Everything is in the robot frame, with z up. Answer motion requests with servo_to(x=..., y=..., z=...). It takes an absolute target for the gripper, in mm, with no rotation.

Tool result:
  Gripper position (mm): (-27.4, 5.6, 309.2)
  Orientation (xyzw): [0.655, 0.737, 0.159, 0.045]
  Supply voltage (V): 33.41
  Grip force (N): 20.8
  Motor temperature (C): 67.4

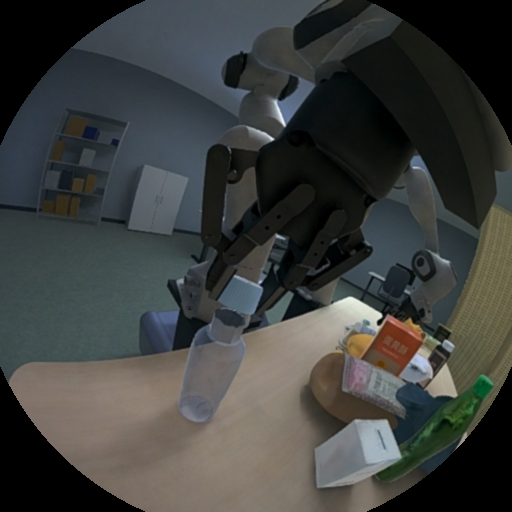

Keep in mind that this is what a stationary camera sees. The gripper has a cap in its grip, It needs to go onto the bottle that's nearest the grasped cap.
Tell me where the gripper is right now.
(-27.4, 5.6, 309.2)
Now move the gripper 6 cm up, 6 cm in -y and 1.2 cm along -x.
servo_to(x=-39.4, y=-54.4, z=369.2)
